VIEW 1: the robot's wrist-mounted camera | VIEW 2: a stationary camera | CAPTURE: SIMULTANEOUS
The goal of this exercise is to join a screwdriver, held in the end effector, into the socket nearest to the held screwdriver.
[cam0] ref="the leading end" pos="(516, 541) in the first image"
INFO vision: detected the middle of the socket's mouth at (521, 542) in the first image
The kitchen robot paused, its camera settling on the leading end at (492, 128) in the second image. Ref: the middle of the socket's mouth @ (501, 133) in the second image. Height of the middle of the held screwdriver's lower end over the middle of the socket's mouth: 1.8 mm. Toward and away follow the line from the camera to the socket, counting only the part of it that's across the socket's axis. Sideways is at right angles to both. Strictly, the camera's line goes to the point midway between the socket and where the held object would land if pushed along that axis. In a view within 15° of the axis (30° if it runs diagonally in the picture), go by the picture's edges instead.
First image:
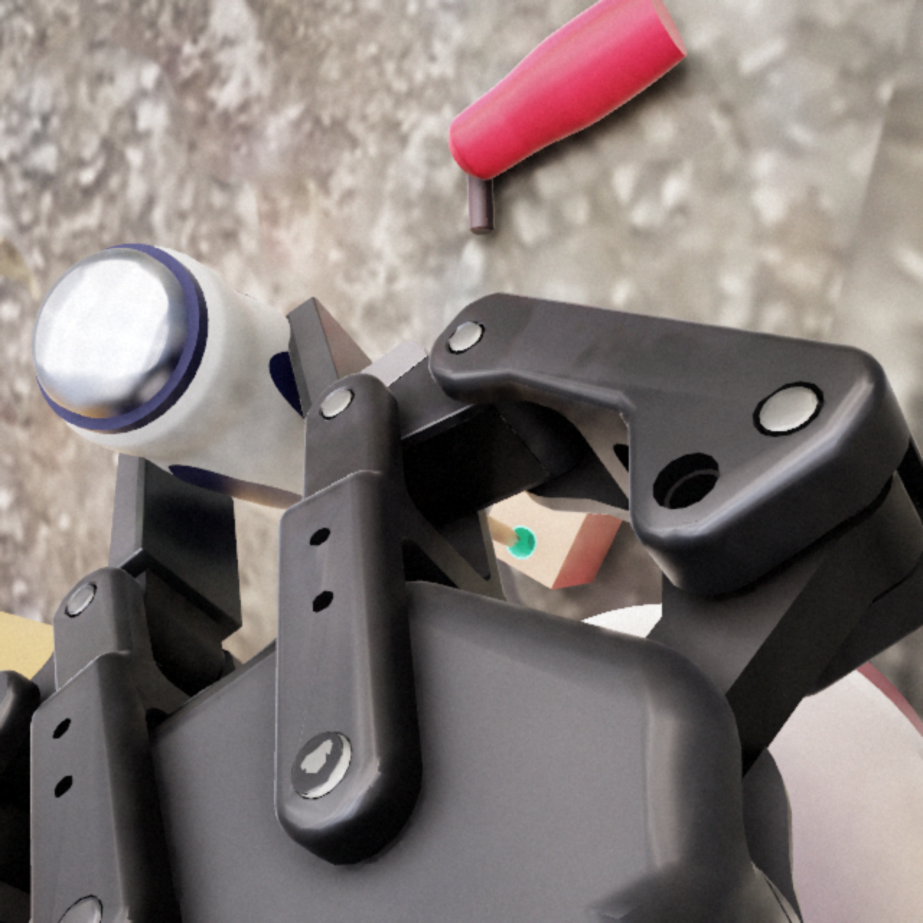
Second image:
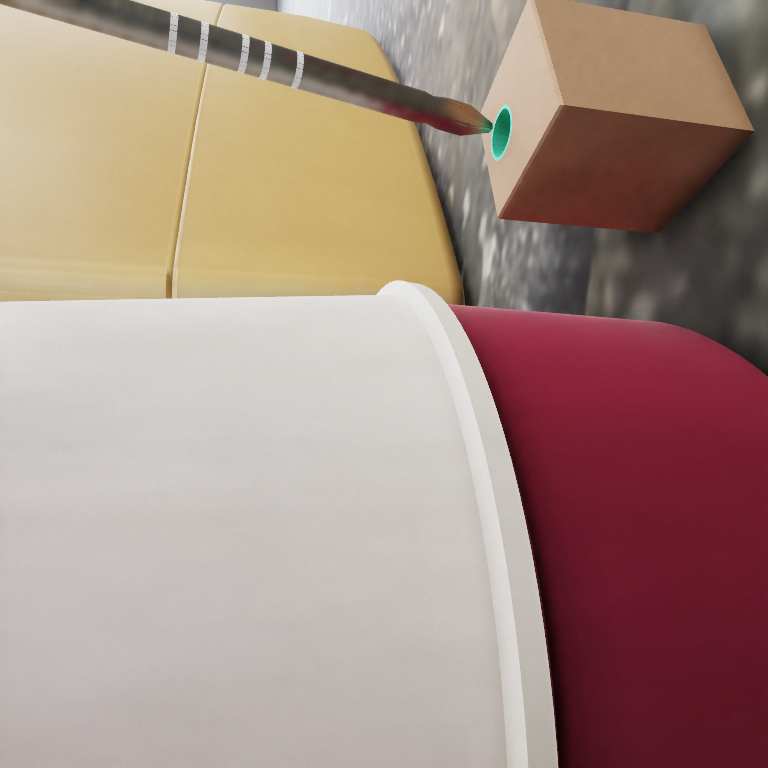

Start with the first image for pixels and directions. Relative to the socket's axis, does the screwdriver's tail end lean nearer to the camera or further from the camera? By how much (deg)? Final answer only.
8 deg nearer

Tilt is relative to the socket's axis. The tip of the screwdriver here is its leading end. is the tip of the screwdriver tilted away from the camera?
yes

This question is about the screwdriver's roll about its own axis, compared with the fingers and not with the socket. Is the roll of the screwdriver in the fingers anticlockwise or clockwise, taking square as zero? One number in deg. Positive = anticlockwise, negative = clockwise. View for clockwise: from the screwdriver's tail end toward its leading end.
11

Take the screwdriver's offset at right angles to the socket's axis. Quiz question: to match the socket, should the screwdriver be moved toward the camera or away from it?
Toward it
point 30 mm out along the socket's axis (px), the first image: (482, 544)
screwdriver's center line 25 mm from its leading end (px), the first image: (494, 529)
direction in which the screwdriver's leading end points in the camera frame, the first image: [0.32, 0.21, 0.92]
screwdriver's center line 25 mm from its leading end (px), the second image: (389, 98)
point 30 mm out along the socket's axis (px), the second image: (367, 116)
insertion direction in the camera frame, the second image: [0.98, 0.02, 0.21]
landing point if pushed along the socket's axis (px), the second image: (500, 129)
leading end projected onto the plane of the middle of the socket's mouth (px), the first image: (518, 540)
